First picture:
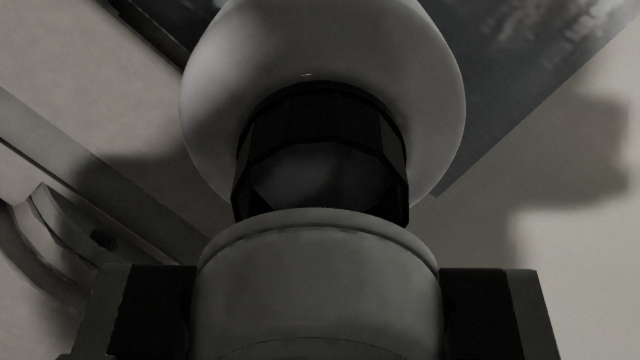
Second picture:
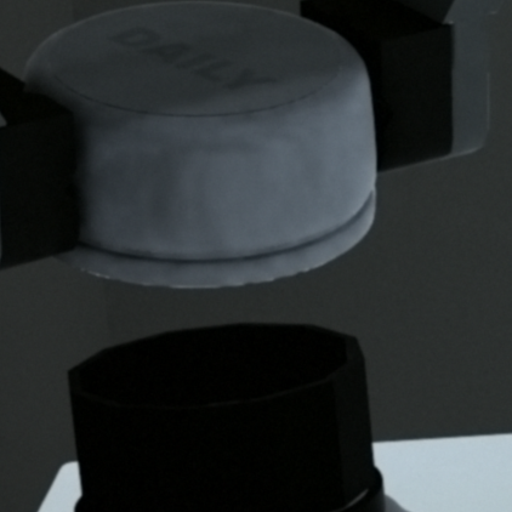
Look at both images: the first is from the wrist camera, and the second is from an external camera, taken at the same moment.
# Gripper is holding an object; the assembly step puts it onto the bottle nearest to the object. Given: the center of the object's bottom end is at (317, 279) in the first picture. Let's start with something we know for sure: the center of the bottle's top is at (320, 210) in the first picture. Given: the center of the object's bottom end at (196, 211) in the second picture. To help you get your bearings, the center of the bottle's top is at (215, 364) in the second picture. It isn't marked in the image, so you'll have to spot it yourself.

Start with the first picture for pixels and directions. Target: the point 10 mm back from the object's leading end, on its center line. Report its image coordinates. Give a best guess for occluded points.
(316, 333)
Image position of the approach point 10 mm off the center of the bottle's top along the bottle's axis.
(320, 246)
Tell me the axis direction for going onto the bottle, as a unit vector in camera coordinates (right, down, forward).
[0.01, -0.60, 0.80]
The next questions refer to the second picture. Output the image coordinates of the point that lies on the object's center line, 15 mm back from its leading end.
(196, 89)
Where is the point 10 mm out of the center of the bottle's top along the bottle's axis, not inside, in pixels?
(206, 280)
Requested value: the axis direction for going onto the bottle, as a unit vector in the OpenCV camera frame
[0.08, 0.96, 0.25]
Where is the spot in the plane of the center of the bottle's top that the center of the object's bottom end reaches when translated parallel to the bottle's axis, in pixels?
(213, 365)
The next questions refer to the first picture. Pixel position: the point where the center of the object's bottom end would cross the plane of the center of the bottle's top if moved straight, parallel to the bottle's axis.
(319, 211)
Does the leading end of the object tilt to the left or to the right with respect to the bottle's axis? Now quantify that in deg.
right, 1°
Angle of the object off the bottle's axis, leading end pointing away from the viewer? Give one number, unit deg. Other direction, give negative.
-13
